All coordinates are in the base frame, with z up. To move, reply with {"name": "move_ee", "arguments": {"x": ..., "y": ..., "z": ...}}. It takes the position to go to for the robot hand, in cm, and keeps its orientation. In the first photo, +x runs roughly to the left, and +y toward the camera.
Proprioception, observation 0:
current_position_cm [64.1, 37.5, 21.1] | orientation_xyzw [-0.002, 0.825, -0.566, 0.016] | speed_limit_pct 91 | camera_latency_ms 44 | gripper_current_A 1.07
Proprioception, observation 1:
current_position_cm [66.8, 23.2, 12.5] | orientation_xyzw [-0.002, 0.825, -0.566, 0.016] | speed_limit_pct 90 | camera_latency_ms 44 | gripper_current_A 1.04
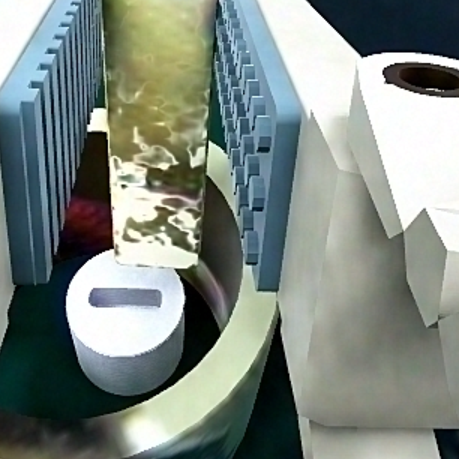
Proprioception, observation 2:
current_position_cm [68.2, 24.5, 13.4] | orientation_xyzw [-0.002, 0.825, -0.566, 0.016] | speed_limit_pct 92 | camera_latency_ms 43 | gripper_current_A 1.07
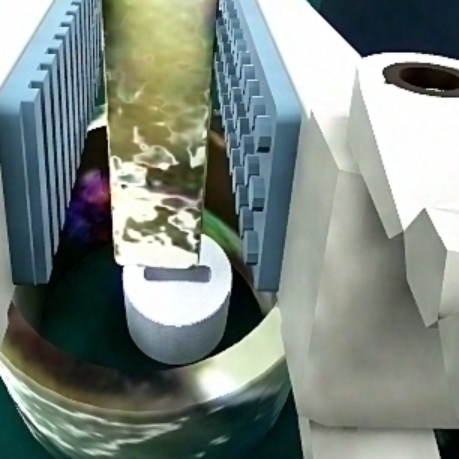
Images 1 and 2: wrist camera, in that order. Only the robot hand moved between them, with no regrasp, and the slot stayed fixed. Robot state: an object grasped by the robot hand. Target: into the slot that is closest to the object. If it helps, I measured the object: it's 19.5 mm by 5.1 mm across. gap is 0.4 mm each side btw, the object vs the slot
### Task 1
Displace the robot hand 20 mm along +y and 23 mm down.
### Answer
{"name": "move_ee", "arguments": {"x": 68.2, "y": 26.5, "z": 11.1}}

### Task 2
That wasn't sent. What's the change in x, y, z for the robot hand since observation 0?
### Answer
[4.1, -13.0, -7.7]
